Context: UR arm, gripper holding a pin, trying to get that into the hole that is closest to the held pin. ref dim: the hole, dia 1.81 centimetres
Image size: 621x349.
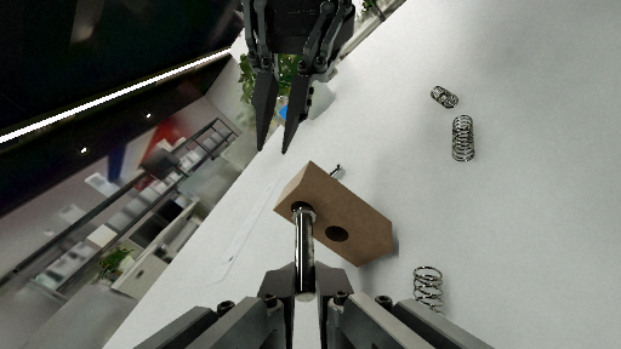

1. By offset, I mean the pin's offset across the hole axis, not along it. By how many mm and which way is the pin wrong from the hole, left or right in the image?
2.0 mm right
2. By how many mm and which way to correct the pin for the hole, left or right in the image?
2.0 mm left
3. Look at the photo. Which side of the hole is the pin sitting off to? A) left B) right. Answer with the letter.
B
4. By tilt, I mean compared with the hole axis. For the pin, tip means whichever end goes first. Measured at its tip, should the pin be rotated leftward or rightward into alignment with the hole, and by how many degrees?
Rightward, 16°
